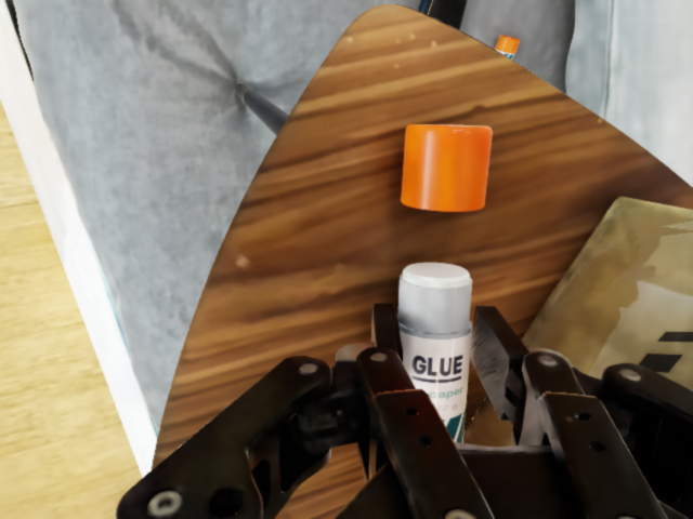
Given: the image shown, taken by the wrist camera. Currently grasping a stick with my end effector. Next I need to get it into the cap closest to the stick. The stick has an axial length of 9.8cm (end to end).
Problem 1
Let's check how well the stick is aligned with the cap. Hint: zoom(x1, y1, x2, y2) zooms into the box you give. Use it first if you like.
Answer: zoom(320, 140, 640, 460)
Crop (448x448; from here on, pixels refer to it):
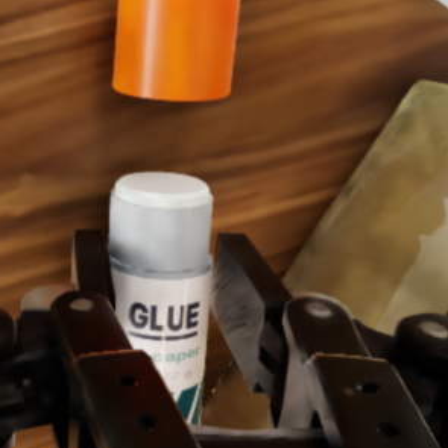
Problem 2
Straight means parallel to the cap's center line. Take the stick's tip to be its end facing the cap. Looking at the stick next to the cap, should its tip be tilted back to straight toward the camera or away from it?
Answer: Its tip should be tilted back toward the camera.
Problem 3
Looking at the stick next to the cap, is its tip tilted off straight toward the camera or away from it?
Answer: Its tip is tilted off away from the camera.
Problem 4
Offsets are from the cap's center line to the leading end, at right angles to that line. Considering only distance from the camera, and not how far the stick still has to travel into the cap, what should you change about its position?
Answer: Move it farther from the camera
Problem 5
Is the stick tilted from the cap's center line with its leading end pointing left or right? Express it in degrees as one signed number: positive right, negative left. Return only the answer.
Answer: -1
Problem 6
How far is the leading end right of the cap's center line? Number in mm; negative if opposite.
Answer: -0.2
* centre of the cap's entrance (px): (170, 90)
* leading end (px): (162, 181)
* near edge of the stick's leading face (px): (160, 194)
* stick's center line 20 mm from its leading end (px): (157, 259)
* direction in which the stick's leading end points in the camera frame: [0.01, -0.97, -0.24]
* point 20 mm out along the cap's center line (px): (163, 170)
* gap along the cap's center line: 21.8 mm
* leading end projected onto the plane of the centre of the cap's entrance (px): (169, 92)
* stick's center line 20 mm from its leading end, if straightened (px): (155, 257)
